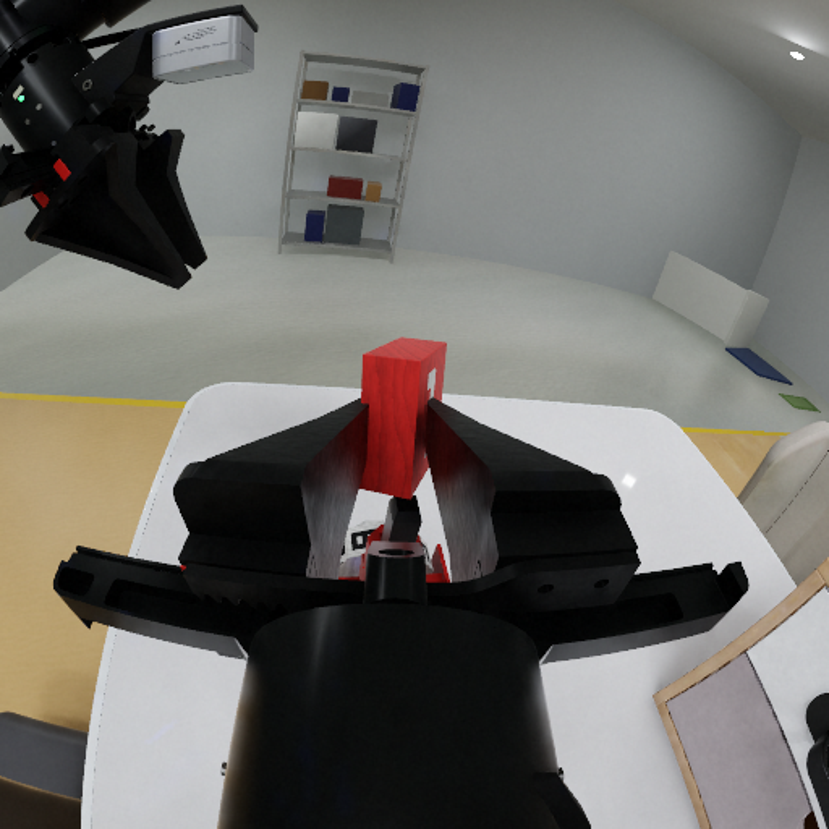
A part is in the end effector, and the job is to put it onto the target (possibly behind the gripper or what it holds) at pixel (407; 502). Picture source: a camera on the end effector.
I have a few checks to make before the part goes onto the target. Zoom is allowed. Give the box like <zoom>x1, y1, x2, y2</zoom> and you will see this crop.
<zoom>290, 350, 500, 560</zoom>
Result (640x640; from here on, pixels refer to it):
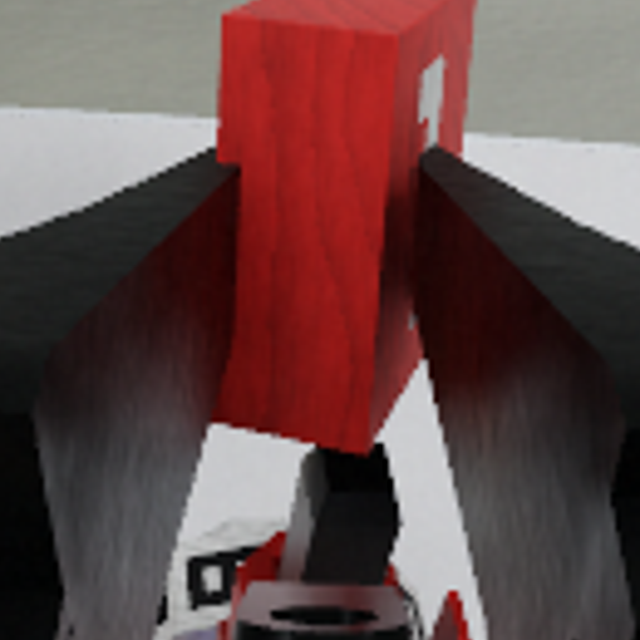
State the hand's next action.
Swing the part's tail end 8° right and 16° closer to the camera, pivoting on its leading end. Roll it 23° counterclockwise, as seen from its tail end. Shift the part 5.3 mm right and 4.8 mm closer to the camera. Then push it straight on.
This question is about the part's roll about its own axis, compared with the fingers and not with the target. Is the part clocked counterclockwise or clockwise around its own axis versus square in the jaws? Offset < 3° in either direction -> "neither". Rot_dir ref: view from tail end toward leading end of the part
clockwise
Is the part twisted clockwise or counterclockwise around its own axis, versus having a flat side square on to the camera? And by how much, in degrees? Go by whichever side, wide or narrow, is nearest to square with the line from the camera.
clockwise, 16°
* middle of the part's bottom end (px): [338, 367]
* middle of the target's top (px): [358, 465]
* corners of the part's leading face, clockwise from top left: [317, 296], [446, 319], [366, 457], [209, 423]
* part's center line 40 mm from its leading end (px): [358, 60]
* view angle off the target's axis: 43°
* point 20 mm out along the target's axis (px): [385, 356]
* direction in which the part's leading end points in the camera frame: [-0.07, 0.94, 0.33]
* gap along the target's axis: 11.9 mm
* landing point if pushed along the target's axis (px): [325, 430]
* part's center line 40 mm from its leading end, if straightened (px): [396, 104]
